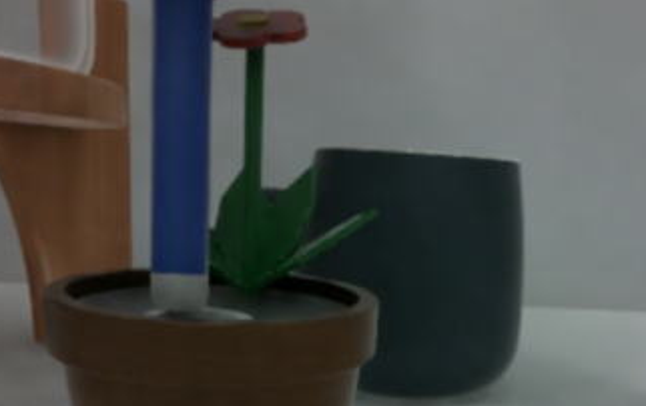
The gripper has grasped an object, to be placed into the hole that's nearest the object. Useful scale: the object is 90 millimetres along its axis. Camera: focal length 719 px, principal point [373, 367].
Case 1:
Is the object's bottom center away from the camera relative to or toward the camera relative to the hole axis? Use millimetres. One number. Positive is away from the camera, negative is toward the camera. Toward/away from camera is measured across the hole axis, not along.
-0.3
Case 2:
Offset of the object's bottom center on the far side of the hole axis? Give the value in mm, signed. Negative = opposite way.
-0.3
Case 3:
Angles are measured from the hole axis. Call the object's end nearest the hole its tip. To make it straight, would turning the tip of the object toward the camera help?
No
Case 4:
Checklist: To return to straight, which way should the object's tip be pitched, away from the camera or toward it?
The tip should be pitched 7.3° away from the camera.
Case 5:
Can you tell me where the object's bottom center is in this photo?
[179, 310]
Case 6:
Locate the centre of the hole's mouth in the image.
[197, 318]
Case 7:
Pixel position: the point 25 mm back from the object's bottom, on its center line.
[180, 177]
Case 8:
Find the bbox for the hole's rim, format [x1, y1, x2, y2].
[157, 310, 236, 326]
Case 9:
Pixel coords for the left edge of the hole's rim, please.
[156, 317]
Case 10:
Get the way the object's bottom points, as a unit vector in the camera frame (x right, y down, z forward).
[-0.05, 0.99, 0.14]
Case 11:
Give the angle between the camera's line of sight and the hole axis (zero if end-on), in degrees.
78.2
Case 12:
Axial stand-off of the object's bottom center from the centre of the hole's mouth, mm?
1.6 mm
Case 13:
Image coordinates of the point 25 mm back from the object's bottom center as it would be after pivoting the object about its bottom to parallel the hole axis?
[178, 176]
